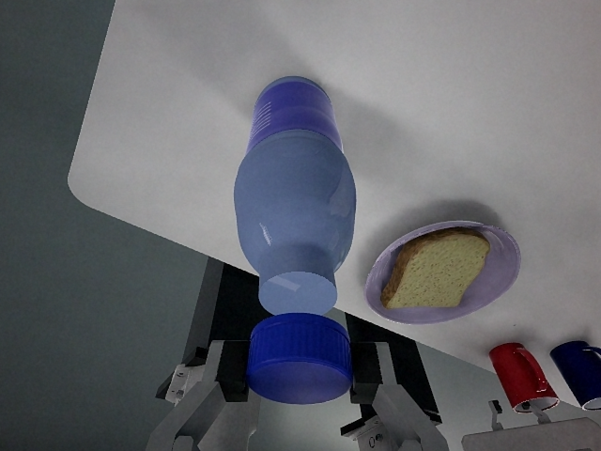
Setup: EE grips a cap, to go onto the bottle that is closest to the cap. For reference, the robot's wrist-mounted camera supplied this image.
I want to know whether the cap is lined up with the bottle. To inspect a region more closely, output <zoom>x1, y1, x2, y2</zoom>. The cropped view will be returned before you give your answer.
<zoom>220, 220, 390, 390</zoom>
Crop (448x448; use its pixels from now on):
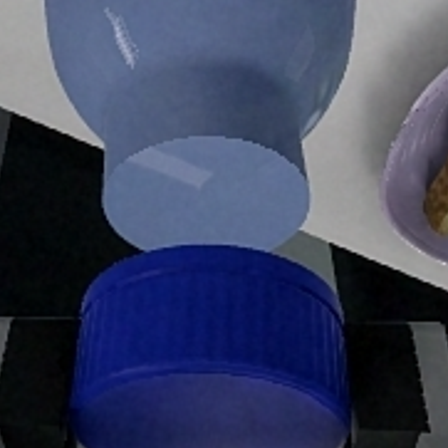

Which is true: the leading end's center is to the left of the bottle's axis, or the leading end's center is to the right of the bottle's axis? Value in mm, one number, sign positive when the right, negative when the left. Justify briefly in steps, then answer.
Leading end at [211, 317], bottle at [206, 205]
Gap along the axis ≈ 16.2 mm
Pushed straight on, it lands at [208, 229]
Its miss has a component of 1.0 px to the right
Scale that way ≈ 5.94 px/mm
Offset = 1.0 / 5.94 = 0.2 mm
=> 0.2

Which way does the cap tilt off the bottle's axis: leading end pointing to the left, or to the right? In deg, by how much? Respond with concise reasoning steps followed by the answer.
Leading end at [211, 317]
10 mm back along its center line: [209, 380]
If it were straight, that would be at [214, 380]
The difference has a component of 4.2 px to the left
At about 6.79 px/mm, that's 4.2 / 6.79 = 0.6 mm
Its rear end leans asin(0.6 / 10) = 3° that way, so its leading end points to the right
=> 3° right

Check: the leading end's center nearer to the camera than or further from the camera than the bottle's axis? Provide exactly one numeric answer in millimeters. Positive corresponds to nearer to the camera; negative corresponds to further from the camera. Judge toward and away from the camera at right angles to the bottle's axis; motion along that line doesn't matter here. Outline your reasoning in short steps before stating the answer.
Leading end at [211, 317], bottle at [206, 205]
Gap along the axis ≈ 16.2 mm
Pushed straight on, it lands at [208, 229]
Its miss has a component of 24.1 px further from the camera
Scale that way ≈ 3.57 px/mm
Offset = 24.1 / 3.57 = 6.8 mm
=> -6.8

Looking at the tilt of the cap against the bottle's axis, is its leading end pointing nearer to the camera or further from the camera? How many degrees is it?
0°

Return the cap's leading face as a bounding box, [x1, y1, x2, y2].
[83, 241, 342, 379]

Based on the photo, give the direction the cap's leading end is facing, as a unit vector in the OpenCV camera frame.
[0.03, -0.65, 0.76]

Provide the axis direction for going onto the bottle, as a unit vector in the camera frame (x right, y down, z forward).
[-0.03, -0.65, 0.76]

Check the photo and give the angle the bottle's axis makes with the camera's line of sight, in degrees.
53
